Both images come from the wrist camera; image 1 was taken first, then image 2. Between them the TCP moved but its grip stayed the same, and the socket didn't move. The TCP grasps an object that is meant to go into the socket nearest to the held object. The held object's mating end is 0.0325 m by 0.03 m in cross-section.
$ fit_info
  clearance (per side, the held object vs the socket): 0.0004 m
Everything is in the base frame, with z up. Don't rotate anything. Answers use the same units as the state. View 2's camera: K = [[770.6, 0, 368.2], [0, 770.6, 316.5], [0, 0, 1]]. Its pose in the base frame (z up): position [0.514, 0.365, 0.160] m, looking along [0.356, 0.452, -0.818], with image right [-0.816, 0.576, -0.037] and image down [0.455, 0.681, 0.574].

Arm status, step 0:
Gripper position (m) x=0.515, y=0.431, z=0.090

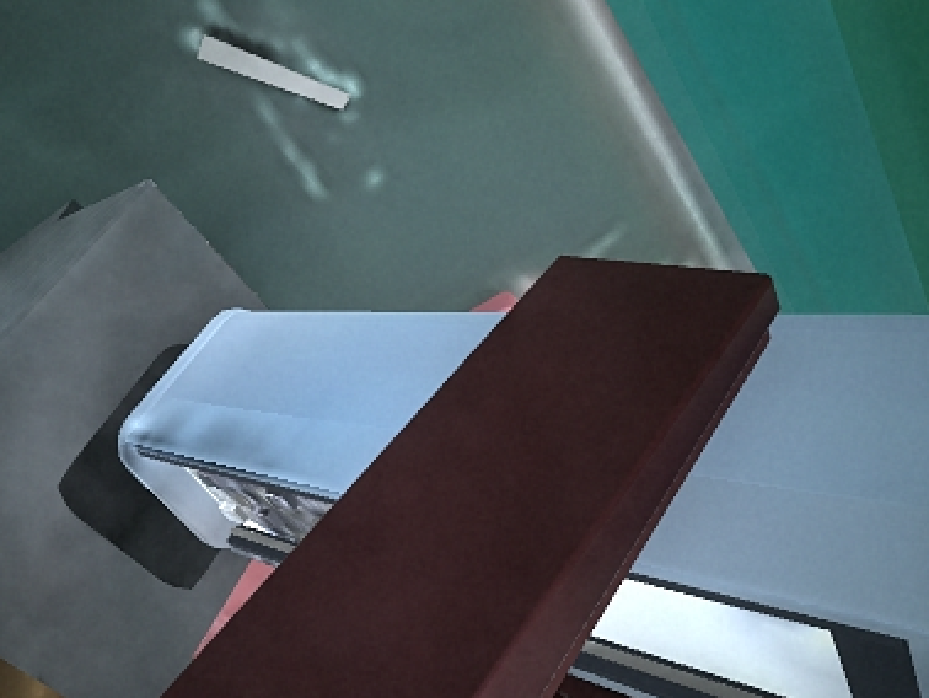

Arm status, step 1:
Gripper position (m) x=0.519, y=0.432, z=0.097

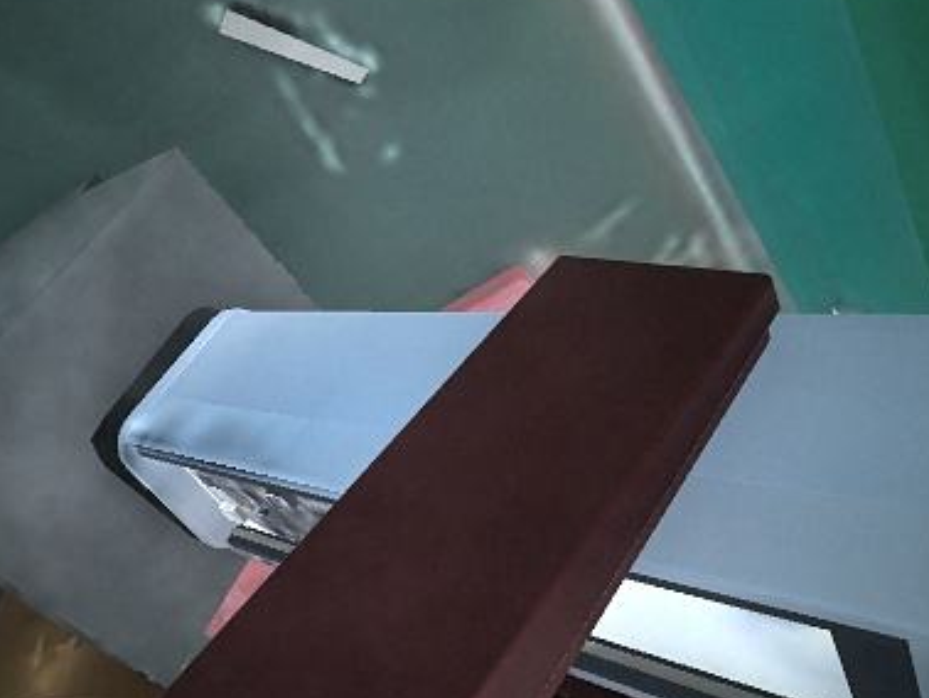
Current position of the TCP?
x=0.519, y=0.432, z=0.097
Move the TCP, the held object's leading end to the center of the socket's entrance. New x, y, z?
x=0.523, y=0.432, z=0.094
